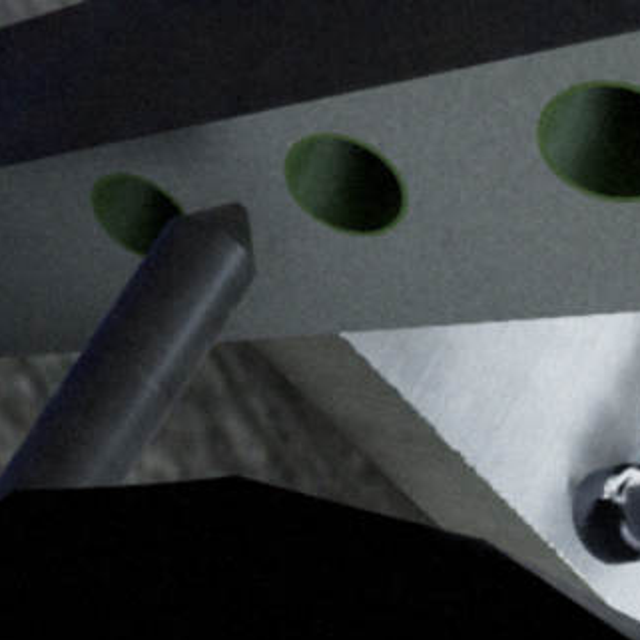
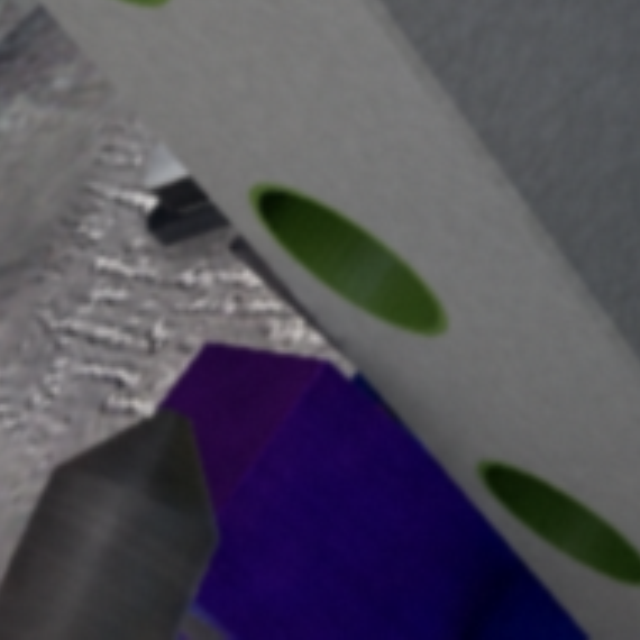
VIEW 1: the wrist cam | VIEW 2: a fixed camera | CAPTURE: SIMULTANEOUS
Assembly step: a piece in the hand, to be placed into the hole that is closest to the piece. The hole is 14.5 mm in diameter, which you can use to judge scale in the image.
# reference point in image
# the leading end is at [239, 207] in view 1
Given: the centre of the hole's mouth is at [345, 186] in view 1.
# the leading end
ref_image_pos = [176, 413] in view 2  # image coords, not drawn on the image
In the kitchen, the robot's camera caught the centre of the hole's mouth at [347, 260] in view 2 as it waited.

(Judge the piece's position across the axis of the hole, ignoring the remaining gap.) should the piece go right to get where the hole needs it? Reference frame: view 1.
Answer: yes

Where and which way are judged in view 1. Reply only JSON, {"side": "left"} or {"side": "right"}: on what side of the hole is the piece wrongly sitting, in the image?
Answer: {"side": "left"}

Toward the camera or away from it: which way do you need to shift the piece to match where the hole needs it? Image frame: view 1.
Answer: Away

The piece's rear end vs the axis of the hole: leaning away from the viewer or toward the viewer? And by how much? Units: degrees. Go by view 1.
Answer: away, 13°

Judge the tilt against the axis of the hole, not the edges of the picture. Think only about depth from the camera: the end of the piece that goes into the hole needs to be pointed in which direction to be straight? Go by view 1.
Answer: Away from the camera
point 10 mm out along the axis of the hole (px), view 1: [310, 243]
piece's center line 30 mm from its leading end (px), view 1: [103, 416]
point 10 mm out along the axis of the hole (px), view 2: [258, 383]
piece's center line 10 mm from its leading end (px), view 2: [113, 555]
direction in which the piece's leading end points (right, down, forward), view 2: [0.36, -0.85, 0.39]
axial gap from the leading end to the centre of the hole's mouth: 1.30 cm
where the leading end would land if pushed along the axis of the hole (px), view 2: [288, 263]
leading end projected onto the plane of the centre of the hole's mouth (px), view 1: [287, 133]
